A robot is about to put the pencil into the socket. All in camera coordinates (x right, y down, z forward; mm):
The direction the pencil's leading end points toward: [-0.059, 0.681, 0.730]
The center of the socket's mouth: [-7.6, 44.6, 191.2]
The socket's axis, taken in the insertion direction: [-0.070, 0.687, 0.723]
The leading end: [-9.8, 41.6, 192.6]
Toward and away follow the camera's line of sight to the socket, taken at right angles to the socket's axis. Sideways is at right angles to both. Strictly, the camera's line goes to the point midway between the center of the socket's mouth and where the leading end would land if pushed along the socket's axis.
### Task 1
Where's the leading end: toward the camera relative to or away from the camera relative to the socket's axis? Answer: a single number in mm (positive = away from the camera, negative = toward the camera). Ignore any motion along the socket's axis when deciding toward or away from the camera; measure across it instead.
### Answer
3.1

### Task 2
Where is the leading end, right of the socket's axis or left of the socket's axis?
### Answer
Left

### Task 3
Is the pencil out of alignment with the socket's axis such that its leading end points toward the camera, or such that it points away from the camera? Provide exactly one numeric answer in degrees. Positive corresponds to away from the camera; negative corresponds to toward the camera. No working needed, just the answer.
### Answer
1

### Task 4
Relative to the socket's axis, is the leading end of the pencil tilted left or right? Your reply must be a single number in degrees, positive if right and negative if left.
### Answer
1
